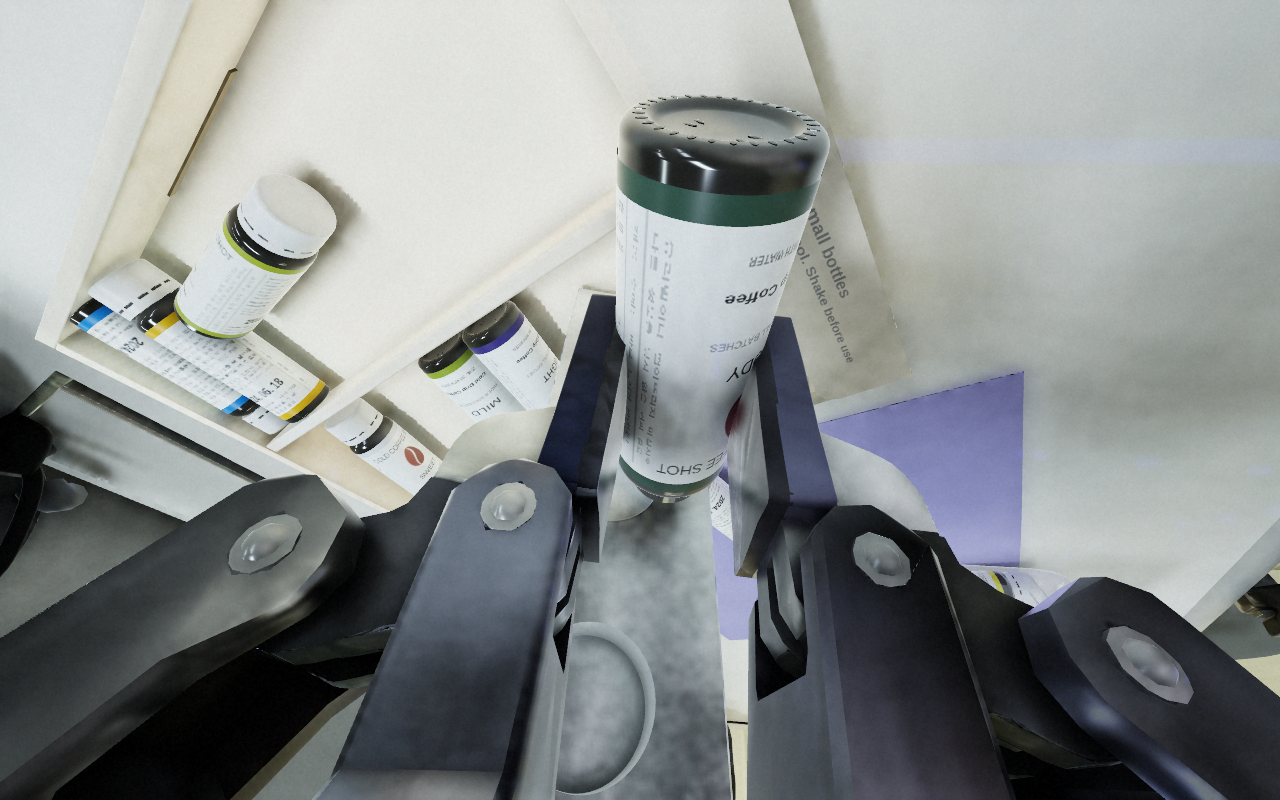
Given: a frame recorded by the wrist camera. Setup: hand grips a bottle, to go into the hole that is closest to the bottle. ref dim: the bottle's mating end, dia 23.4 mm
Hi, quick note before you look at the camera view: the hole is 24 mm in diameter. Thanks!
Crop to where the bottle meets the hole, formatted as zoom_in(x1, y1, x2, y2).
zoom_in(260, 0, 990, 730)
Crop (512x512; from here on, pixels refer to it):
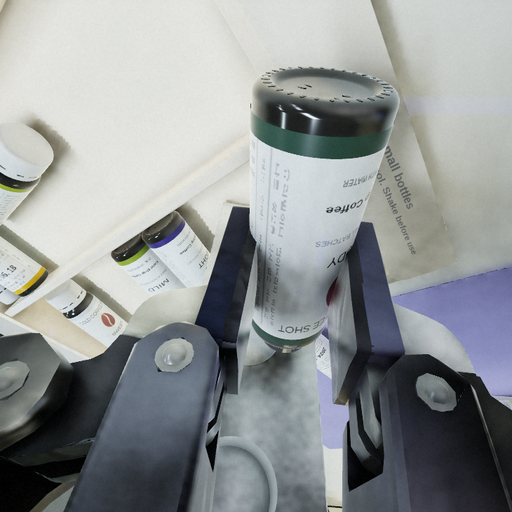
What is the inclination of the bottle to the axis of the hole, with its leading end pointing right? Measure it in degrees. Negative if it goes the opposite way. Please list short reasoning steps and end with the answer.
Leading end at (284, 331)
50 mm back along its center line: (307, 196)
If it were straight, that would be at (336, 200)
The difference has a component of 29.4 px left
At about 4.86 px/mm, that's 29.4 / 4.86 = 6.0 mm
Its back end leans asin(6.0 / 50) = 7° that way, so its leading end points right
Answer: 7
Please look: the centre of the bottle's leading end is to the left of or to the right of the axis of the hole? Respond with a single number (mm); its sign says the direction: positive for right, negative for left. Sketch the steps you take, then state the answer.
Leading end at (284, 331), hole at (246, 332)
Gap along the axis ≈ 7.1 mm
Pushed straight in, it lands at (280, 342)
Its miss has a component of 35.4 px right
Scale that way ≈ 2.87 px/mm
Offset = 35.4 / 2.87 = 12.3 mm
Answer: 12.3
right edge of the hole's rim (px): (279, 343)
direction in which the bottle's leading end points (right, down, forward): [-0.05, 0.68, 0.73]
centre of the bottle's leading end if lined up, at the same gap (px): (248, 321)
